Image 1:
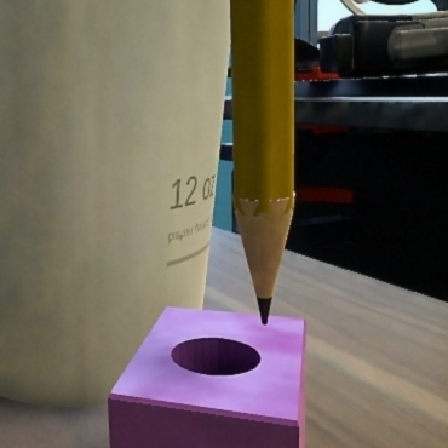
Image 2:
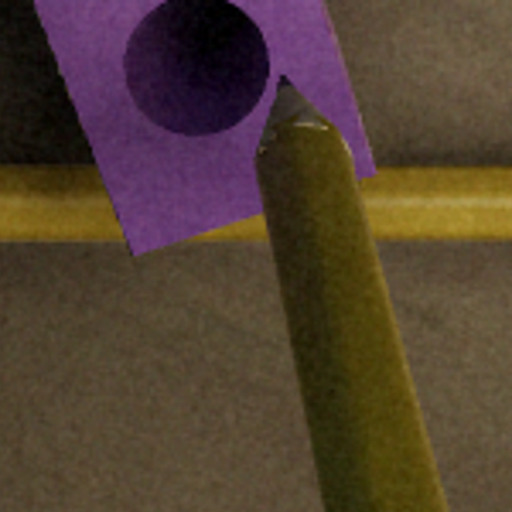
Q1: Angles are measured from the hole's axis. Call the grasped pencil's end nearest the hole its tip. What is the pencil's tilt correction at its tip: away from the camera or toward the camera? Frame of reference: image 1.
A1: The tip needs 4° toward the camera.
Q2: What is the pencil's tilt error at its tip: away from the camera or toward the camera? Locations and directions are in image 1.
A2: The tip is off by 4° away from the camera.
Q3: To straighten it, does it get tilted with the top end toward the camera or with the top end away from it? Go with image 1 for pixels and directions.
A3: Top away
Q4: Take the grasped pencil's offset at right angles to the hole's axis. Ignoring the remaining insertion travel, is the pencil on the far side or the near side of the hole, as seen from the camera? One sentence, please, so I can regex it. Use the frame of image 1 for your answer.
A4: It is on the near side.
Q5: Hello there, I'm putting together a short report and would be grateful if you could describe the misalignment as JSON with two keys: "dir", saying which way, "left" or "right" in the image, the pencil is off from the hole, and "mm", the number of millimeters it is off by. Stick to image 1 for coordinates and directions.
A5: {"dir": "right", "mm": 6.4}
